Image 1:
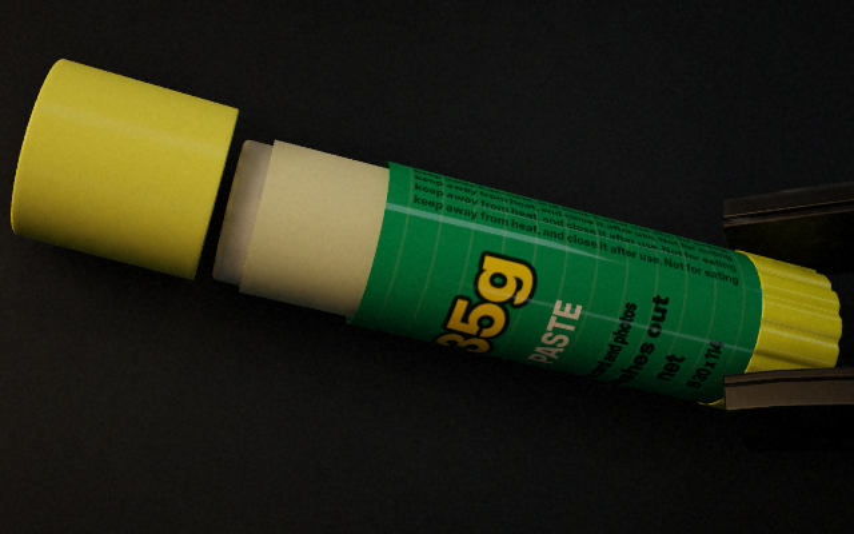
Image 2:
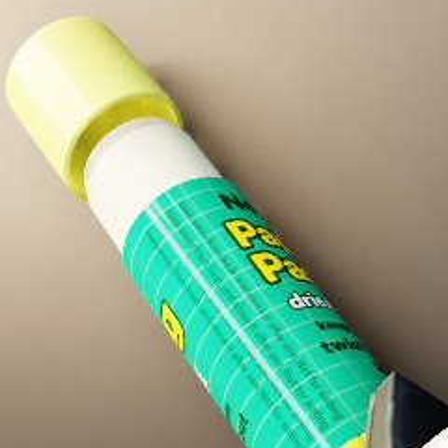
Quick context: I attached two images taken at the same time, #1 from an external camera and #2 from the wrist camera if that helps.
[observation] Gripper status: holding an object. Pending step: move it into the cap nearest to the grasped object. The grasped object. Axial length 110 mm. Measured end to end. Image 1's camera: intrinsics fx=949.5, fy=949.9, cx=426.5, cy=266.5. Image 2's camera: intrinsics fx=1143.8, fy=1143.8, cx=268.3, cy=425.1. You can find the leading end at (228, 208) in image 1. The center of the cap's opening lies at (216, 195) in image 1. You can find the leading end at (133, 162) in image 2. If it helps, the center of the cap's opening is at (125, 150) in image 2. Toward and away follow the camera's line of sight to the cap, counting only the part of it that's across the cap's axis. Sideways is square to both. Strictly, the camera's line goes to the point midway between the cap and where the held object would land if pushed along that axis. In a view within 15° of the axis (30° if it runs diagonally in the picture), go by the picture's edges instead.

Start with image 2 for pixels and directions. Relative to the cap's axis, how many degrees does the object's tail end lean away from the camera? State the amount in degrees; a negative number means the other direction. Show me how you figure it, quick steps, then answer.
If it were straight, the object would be seen about 50° from end-on
It's seen about 47° from end-on
Its tail end leans 50 - 47 = 3° closer to the camera, so its leading end points farther from the camera
Answer: -3

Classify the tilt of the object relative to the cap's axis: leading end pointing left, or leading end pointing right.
Right

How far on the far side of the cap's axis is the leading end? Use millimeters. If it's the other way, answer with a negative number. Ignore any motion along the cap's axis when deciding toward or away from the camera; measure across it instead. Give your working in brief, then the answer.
Image 2: leading end at (133, 162), cap at (125, 150)
Image 1: leading end at (228, 208), cap at (216, 195)
Let g be the gap along the axis, d the offset away from image 2's camera, and s the offset to the right in image 2
s ≈ -0.3 mm
In image 2 it looks 3.1 mm out along the axis: 0.76 g + 0.65 d = 3.1
In image 1 it looks 1.8 mm across the axis (down is positive): 0.86 d - 0.5 s = 1.8
Solving: g = 2.4 mm, d = 1.9 mm
Answer: 1.9
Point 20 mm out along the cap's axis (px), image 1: (329, 225)
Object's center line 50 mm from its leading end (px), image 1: (501, 274)
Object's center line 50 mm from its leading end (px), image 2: (244, 313)
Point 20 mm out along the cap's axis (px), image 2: (170, 207)
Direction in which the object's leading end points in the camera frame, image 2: [-0.51, -0.72, 0.47]
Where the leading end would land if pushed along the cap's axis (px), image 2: (127, 155)
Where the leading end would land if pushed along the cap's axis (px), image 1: (213, 205)
